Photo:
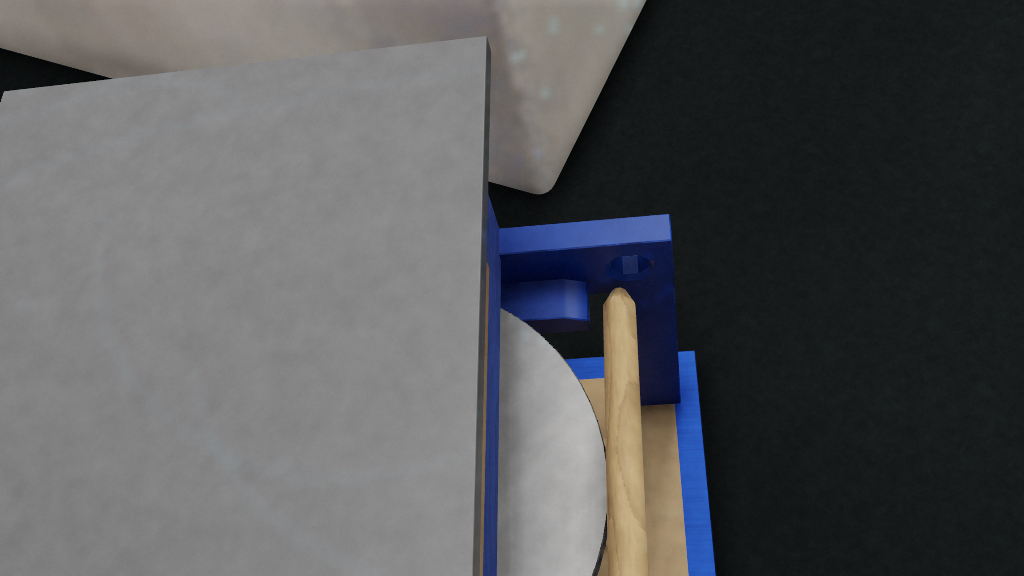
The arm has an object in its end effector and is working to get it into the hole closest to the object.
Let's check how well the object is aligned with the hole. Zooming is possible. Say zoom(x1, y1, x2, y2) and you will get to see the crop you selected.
zoom(510, 250, 690, 430)
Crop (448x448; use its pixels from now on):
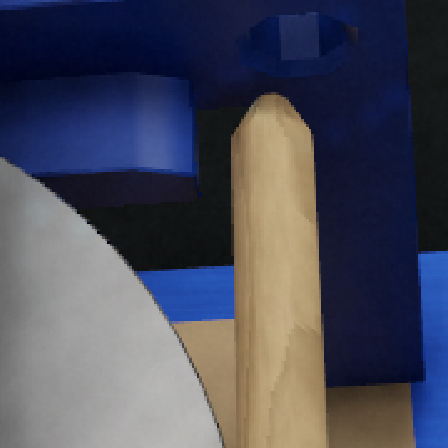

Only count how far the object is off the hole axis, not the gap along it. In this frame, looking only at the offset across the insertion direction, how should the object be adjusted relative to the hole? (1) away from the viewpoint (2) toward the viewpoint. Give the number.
2

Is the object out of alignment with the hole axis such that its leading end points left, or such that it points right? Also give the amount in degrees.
right, 1 degree

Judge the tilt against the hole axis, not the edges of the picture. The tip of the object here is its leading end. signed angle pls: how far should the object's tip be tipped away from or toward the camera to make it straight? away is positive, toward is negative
-14°

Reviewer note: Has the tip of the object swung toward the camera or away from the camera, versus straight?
The tip has swung 14° away from the camera.

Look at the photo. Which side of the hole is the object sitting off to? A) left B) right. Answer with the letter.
A

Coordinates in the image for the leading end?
(271, 103)

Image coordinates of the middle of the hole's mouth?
(298, 45)

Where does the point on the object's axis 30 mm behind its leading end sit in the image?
(278, 332)

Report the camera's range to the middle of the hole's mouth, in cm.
25.6 cm

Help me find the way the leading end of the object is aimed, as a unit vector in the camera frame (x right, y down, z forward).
[0.05, -0.72, 0.69]

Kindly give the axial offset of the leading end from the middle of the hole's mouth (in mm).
2.6 mm

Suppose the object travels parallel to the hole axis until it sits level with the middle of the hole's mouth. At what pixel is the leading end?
(269, 81)
